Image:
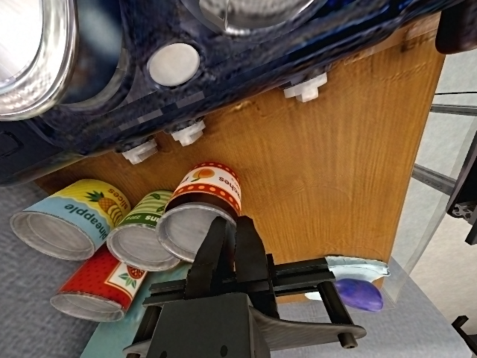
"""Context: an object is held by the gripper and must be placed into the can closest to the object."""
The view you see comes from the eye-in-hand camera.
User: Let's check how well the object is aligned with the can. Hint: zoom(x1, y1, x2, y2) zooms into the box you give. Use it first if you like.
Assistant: zoom(110, 140, 270, 300)
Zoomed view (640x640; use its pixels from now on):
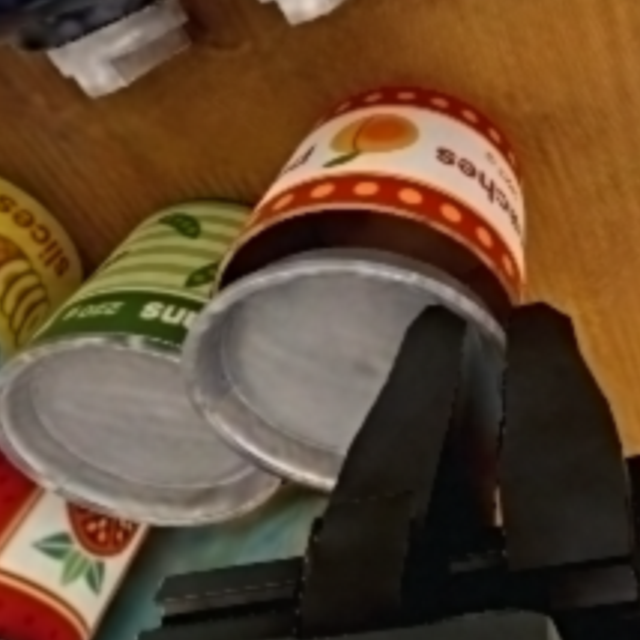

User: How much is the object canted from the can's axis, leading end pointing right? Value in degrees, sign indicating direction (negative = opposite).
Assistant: -0.4

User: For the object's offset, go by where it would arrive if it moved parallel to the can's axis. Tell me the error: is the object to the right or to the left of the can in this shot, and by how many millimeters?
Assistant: To the right, 1.5 millimeters

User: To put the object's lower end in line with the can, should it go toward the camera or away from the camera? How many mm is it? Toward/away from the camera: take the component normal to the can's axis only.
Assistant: toward, 3.7 mm

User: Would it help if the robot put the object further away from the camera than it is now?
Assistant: No

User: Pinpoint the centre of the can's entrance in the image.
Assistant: (369, 330)

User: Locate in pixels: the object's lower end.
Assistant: (367, 361)

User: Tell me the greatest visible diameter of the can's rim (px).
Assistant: 304 px

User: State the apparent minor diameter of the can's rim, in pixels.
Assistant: 212 px

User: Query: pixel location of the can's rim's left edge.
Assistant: (217, 291)

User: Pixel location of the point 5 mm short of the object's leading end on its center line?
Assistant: (361, 381)

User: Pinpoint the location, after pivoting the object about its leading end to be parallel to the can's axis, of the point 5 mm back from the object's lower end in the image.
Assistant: (361, 381)

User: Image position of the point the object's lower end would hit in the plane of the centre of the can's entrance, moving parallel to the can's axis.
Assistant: (372, 343)

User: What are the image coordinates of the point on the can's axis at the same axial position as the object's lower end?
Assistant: (363, 347)
